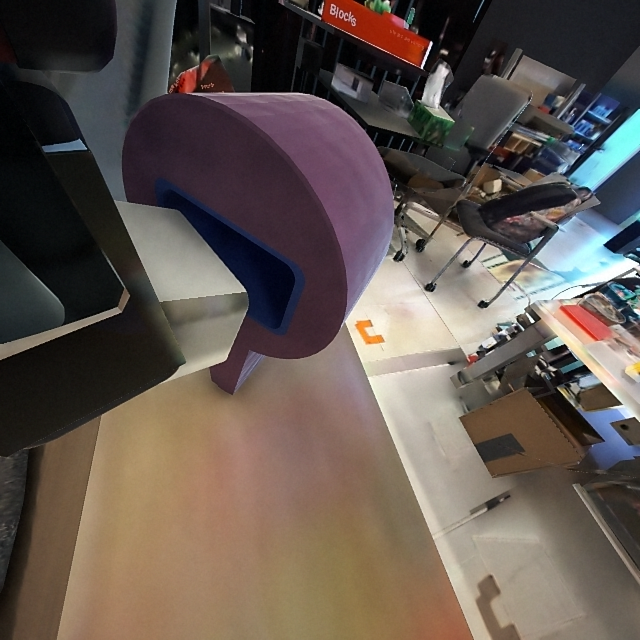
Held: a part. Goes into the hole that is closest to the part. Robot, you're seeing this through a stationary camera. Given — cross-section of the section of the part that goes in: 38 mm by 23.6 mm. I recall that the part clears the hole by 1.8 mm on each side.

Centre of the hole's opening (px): (226, 267)
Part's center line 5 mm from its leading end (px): (180, 285)
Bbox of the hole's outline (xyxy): [160, 182, 299, 333]
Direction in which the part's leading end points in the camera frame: [0.59, -0.18, 0.79]
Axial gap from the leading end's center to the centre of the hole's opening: 9 mm
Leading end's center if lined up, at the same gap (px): (201, 284)
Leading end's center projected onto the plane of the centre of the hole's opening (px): (225, 267)

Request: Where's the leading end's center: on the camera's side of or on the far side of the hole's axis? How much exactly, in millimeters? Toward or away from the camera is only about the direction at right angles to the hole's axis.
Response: 0 mm

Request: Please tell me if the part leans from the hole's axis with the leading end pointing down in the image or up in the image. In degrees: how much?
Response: 27° down

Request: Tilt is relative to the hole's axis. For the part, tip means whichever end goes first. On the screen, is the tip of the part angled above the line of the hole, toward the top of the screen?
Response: No
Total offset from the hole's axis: 0 mm
